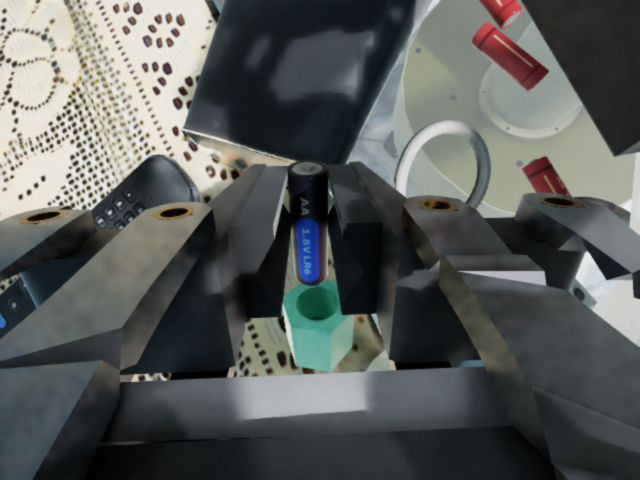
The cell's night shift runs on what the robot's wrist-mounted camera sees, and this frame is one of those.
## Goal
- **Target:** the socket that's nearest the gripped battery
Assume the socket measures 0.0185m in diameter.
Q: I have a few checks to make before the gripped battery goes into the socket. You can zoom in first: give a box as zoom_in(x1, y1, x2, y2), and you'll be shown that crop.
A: zoom_in(220, 170, 410, 360)
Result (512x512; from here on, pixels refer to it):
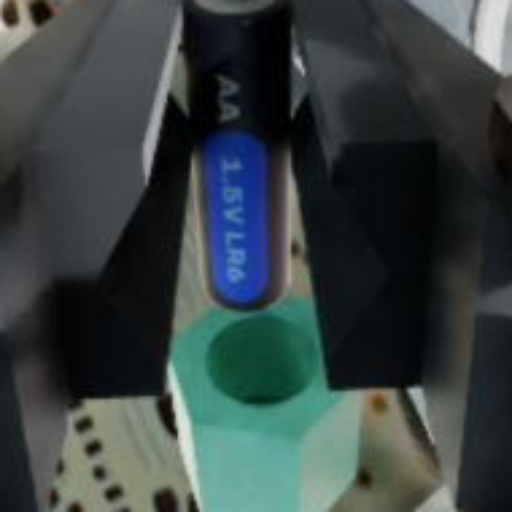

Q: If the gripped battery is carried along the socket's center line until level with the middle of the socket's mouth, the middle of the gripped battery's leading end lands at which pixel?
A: (248, 332)

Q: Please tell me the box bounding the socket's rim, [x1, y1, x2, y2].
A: [205, 315, 319, 405]

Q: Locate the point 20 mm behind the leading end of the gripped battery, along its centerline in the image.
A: (242, 182)

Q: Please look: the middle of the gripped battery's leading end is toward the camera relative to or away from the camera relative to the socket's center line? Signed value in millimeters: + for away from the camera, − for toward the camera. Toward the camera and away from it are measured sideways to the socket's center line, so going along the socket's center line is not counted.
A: +5.6

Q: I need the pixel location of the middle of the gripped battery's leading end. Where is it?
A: (246, 283)

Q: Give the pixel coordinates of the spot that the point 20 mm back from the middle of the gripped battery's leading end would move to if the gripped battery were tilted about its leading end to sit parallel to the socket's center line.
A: (240, 184)

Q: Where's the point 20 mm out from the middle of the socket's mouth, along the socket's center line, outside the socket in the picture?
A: (258, 269)

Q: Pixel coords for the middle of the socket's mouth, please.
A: (262, 358)
